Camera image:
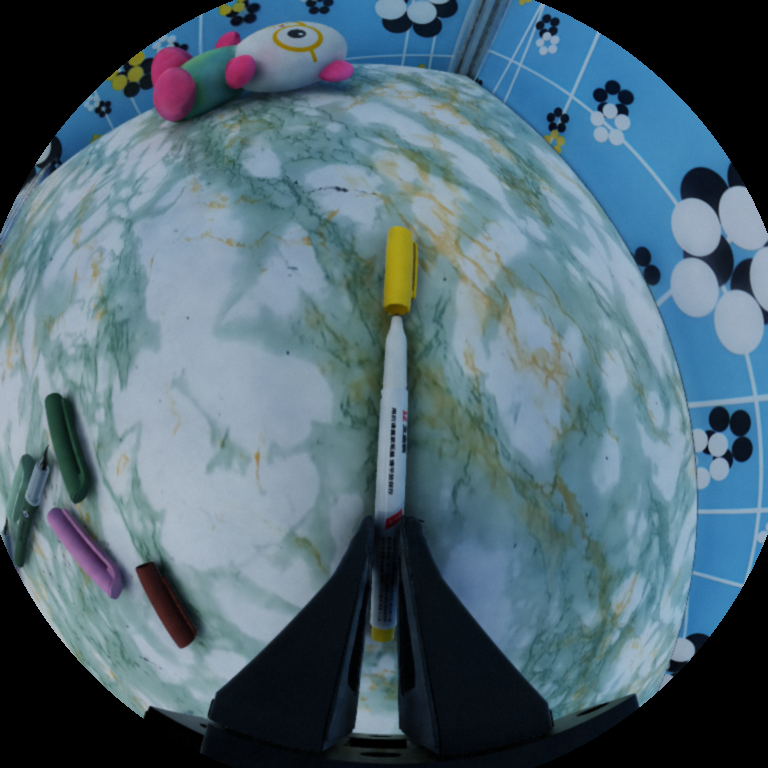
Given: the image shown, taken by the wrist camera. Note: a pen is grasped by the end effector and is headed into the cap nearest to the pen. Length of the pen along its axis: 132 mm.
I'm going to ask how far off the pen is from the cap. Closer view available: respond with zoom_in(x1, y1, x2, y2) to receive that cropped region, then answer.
zoom_in(330, 280, 430, 380)
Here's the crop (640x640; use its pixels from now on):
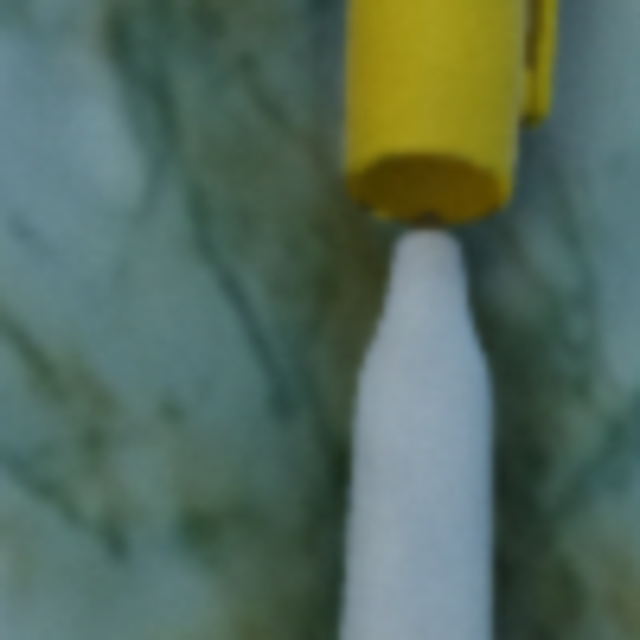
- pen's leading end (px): [429, 212]
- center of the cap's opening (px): [428, 189]
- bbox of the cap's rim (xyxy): [354, 154, 502, 222]
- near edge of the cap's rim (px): [430, 154]
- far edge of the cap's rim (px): [426, 222]
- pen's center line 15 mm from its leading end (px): [422, 427]
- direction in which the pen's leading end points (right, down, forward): [0.04, -0.97, 0.25]
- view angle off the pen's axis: 61°
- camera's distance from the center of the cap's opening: 11.6 cm
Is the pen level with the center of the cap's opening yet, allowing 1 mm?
yes
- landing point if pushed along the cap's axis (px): [429, 204]
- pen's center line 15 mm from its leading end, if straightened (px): [418, 430]
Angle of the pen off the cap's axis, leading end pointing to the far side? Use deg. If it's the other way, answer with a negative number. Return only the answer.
2
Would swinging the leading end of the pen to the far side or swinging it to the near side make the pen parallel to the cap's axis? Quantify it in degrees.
2° to the near side
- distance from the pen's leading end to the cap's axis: 2 mm
